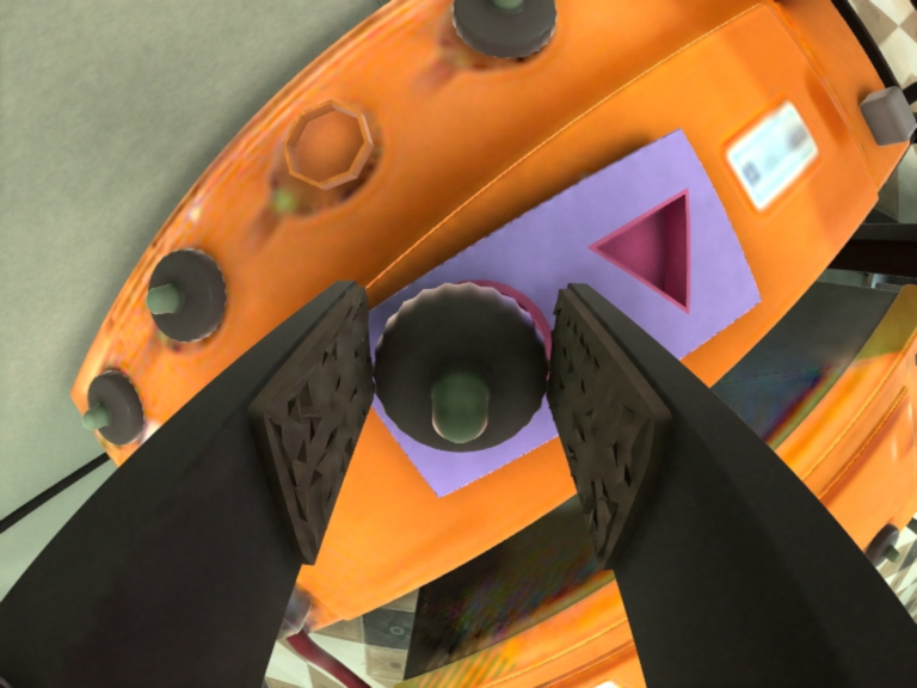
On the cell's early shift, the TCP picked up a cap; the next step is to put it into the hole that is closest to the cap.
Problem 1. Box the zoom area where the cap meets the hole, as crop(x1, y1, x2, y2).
crop(330, 180, 690, 540)
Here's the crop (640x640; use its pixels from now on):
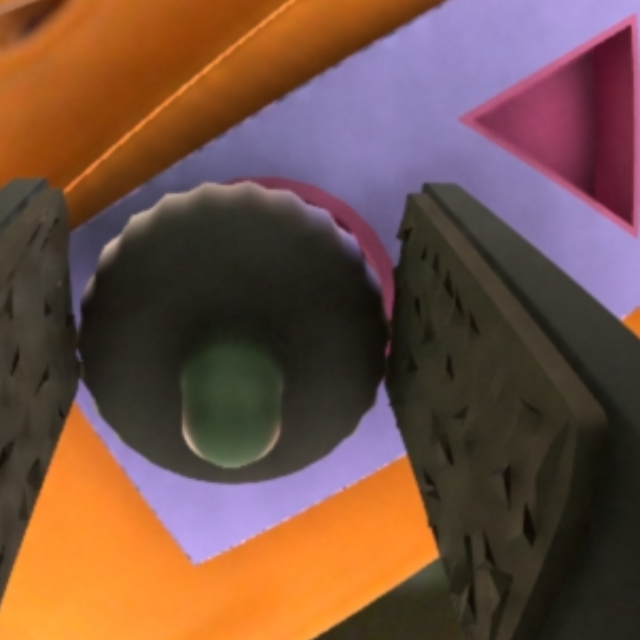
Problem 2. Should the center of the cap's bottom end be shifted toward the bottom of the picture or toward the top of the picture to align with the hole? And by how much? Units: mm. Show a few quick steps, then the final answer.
Leading end at (233, 324), hole at (262, 319)
Gap along the axis ≈ 22.7 mm
Pushed straight in, it lands at (238, 287)
Its miss has a component of 31.4 px toward the top of the picture
Scale that way ≈ 6.47 px/mm
Offset = 31.4 / 6.47 = 4.9 mm
Answer: Down, 4.9 mm
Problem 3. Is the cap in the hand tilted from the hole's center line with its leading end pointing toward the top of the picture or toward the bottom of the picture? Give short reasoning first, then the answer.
Leading end at (233, 324)
20 mm back along its center line: (231, 414)
If it were straight, that would be at (226, 377)
The difference has a component of 39.0 px toward the bottom of the picture
At about 9.95 px/mm, that's 39.0 / 9.95 = 3.9 mm
Its rear end leans asin(3.9 / 20) = 11° that way, so its leading end points toward the top of the picture
Answer: Up
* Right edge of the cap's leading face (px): (381, 323)
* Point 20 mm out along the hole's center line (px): (263, 357)
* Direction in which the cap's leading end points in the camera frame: [0.02, -0.39, 0.92]
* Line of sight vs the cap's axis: 26°
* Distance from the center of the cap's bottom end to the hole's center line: 6.1 mm
